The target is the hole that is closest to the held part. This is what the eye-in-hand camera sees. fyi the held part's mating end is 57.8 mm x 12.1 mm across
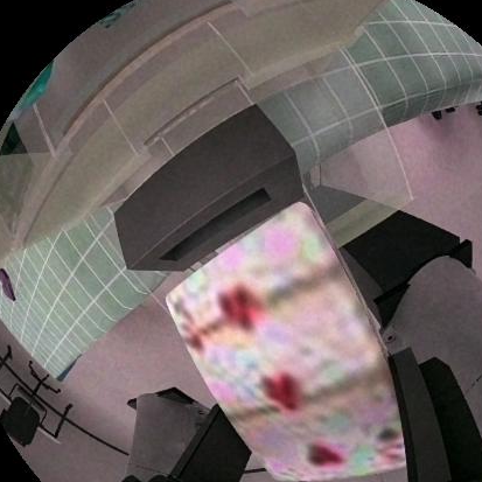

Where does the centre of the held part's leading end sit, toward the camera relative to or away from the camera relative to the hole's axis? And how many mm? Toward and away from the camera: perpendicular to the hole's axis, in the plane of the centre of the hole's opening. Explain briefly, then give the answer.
Leading end at [226, 255], hole at [212, 228]
Gap along the axis ≈ 25.3 mm
Pushed straight in, it lands at [197, 192]
Its miss has a component of 37.5 px toward the camera
Scale that way ≈ 1.13 px/mm
Offset = 37.5 / 1.13 = 33.2 mm
=> toward, 33.2 mm
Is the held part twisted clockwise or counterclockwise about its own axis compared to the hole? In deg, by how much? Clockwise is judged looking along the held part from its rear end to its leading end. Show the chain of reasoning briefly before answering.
Across its leading end, its midline runs from [176, 293] to [305, 202]
Matched to the hole, that would run from [164, 295] to [308, 208]
So it's rolled about 13° counterclockwise
=> counterclockwise, 13°
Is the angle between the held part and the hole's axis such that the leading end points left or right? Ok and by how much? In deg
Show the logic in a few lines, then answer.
Leading end at [226, 255]
50 mm back along its center line: [300, 398]
If it were straight, that would be at [301, 396]
The difference has a component of 2.0 px left
At about 3.19 px/mm, that's 2.0 / 3.19 = 0.6 mm
Its rear end leans asin(0.6 / 50) = 1° that way, so its leading end points right
=> right, 1°
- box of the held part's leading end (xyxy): [163, 196, 310, 296]
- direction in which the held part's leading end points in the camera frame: [-0.45, -0.89, 0.10]
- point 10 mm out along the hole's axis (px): [220, 245]
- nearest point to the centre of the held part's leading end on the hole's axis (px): [234, 274]
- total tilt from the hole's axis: 1°
